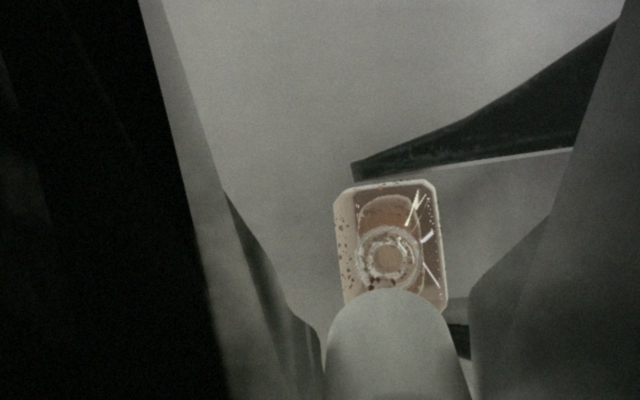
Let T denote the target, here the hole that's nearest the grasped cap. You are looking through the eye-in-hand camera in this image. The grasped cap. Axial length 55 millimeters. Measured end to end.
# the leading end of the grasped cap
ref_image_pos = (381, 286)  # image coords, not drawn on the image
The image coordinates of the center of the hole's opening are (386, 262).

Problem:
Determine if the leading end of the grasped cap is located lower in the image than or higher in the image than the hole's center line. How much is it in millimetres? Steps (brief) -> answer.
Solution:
Leading end at (381, 286), hole at (386, 262)
Gap along the axis ≈ 17.7 mm
Pushed straight in, it lands at (389, 272)
Its miss has a component of 10.0 px down in the image
Scale that way ≈ 5.75 px/mm
Offset = 10.0 / 5.75 = 1.7 mm
So: lower, 1.7 mm
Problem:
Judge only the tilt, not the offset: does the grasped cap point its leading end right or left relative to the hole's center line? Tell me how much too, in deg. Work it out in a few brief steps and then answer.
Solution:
Leading end at (381, 286)
30 mm back along its center line: (390, 366)
If it were straight, that would be at (361, 325)
The difference has a component of 29.1 px right
At about 8.9 px/mm, that's 29.1 / 8.9 = 3.3 mm
Its tail end leans asin(3.3 / 30) = 6° that way, so its leading end points left
So: left, 6°
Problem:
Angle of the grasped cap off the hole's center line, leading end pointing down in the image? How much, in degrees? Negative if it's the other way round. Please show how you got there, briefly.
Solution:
Leading end at (381, 286)
30 mm back along its center line: (390, 366)
If it were straight, that would be at (361, 325)
The difference has a component of 41.1 px down in the image
At about 8.84 px/mm, that's 41.1 / 8.84 = 4.6 mm
Its tail end leans asin(4.6 / 30) = 9° that way, so its leading end points up in the image
So: -9
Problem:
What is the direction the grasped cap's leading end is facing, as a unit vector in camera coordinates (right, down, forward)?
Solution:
[0.04, -0.19, 0.98]
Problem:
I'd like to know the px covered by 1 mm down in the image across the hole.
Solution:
5.8
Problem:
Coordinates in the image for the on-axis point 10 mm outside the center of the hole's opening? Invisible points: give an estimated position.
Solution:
(382, 269)
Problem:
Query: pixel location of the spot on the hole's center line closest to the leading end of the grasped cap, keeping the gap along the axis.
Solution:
(378, 275)
